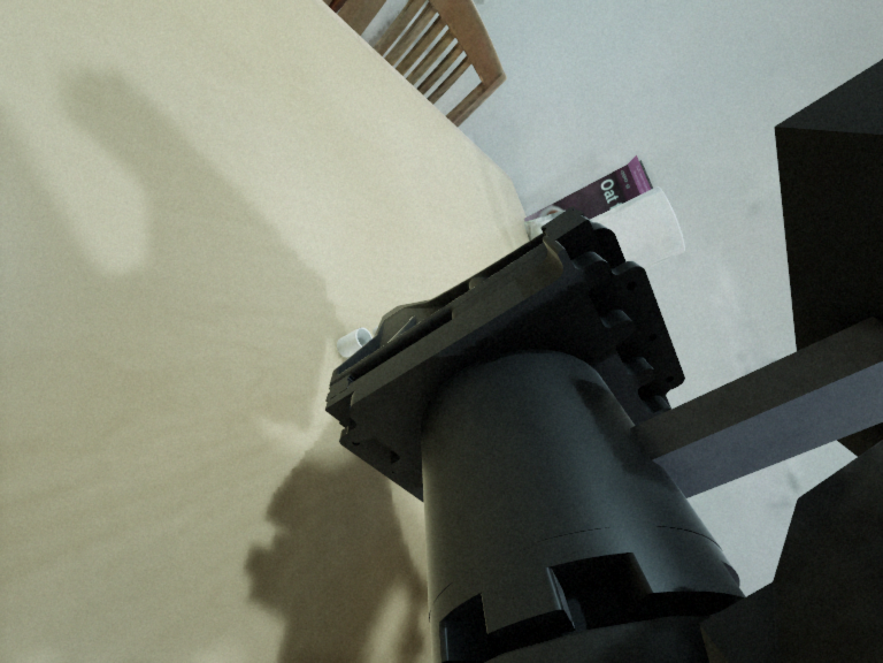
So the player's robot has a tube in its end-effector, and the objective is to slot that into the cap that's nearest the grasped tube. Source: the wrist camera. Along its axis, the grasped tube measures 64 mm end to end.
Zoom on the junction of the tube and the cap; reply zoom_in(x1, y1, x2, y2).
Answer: zoom_in(300, 270, 420, 390)
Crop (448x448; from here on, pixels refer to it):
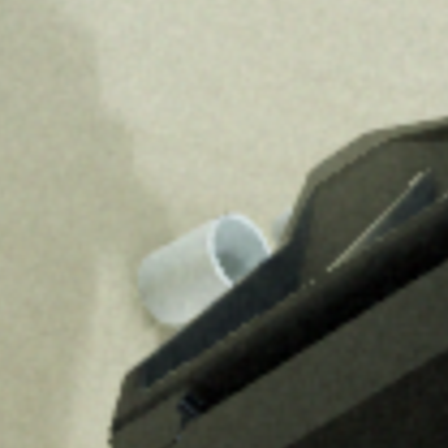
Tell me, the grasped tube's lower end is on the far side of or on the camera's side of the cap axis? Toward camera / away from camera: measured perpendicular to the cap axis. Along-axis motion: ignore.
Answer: Camera's side
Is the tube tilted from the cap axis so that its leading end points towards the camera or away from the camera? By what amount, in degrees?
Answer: Away, 6°
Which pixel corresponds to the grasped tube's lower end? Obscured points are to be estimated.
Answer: (285, 234)
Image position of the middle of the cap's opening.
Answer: (241, 254)
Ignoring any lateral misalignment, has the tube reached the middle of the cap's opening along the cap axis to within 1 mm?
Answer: No
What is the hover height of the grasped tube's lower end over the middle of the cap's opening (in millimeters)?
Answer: 15.5 mm
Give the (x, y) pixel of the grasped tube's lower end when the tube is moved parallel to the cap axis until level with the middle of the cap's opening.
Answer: (217, 265)
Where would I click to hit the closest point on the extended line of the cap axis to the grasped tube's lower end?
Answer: (308, 223)
